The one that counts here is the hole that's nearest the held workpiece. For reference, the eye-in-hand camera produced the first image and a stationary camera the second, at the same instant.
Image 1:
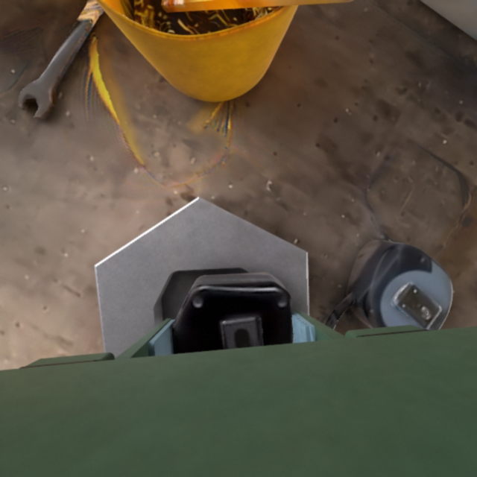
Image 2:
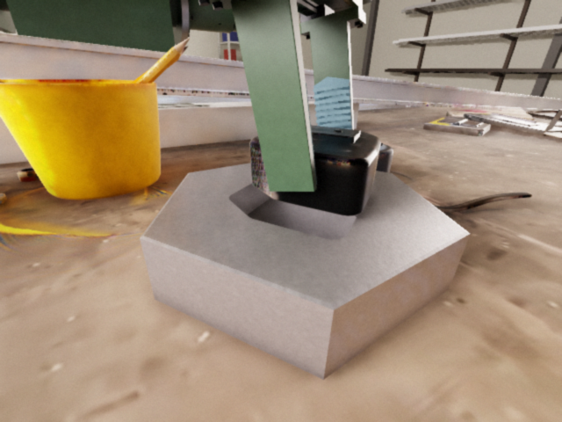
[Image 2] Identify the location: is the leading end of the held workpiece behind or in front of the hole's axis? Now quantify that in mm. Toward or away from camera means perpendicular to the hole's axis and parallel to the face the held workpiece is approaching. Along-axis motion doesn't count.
Behind, 16 mm
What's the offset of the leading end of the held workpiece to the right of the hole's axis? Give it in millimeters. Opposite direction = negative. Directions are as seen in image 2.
9
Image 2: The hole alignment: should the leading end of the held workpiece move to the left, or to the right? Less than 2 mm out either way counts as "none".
Left
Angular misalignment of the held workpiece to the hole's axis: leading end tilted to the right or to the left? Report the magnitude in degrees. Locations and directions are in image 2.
Right, 0.4 degrees
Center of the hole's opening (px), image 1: [207, 318]
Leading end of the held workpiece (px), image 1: [232, 321]
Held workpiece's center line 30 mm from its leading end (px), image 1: [234, 343]
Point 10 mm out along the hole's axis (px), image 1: [205, 324]
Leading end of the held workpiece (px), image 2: [315, 184]
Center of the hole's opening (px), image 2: [299, 196]
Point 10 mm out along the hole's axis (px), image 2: [300, 180]
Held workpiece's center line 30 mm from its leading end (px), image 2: [319, 135]
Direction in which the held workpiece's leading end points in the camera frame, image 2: [-0.01, 0.89, 0.45]
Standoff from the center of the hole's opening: 2 mm
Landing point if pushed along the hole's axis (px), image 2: [315, 187]
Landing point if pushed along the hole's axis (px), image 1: [232, 320]
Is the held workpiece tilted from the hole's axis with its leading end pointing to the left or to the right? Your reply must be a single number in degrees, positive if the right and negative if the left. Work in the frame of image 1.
0.1
